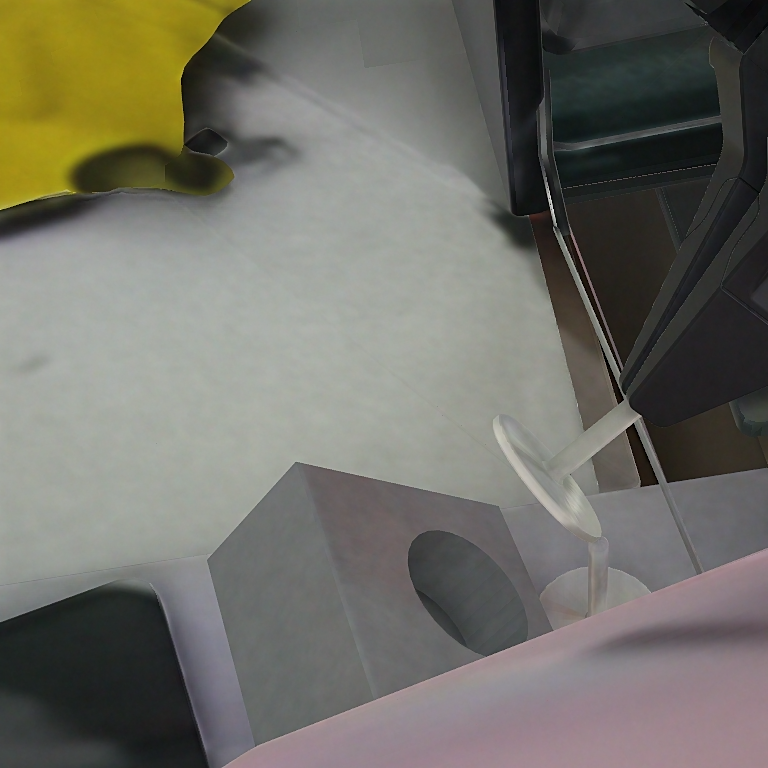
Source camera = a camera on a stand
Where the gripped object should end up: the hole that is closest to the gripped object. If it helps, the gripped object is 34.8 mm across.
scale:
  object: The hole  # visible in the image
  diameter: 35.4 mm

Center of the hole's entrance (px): (469, 592)
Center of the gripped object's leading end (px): (543, 480)
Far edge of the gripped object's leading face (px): (554, 469)
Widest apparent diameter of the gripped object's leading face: 159 px
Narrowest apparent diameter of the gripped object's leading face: 32 px
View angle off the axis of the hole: 57 degrees
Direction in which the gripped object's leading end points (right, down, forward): [-0.73, 0.63, 0.25]
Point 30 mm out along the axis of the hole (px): (552, 516)
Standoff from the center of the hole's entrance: 34.1 mm
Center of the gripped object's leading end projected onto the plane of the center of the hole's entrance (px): (449, 568)
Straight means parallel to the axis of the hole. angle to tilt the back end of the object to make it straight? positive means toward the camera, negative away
+16°
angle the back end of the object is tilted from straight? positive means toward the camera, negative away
-16°
